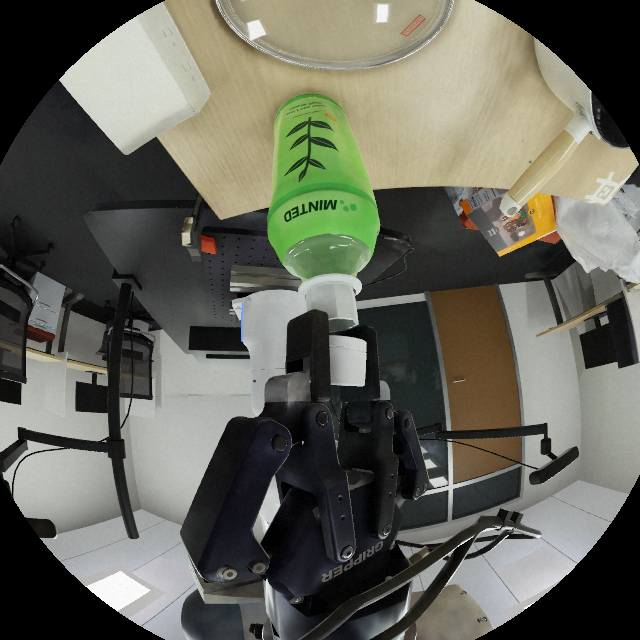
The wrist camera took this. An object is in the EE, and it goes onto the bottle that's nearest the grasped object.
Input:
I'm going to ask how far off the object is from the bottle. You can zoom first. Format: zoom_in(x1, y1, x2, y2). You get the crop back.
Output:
zoom_in(260, 300, 360, 400)
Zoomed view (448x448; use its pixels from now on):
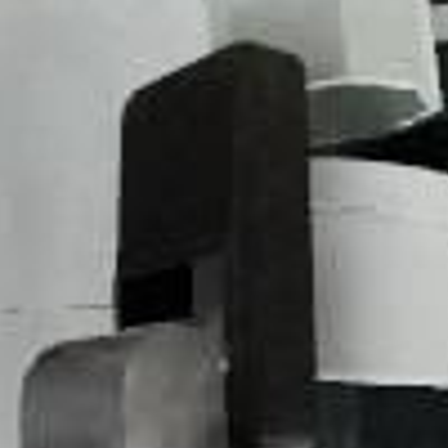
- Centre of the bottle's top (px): (330, 115)
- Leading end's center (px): (335, 183)
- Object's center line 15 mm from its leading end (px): (328, 325)
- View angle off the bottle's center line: 74°
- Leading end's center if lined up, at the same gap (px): (337, 183)
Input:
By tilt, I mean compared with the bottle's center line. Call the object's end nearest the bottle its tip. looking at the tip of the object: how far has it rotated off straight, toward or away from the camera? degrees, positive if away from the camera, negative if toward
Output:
-2°
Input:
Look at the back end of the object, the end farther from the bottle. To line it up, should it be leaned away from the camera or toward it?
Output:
Toward it
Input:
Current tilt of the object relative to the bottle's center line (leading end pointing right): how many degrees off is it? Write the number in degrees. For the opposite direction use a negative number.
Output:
8
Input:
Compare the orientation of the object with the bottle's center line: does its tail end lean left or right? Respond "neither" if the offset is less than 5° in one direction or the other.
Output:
Left
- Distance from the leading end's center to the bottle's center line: 0.000 m
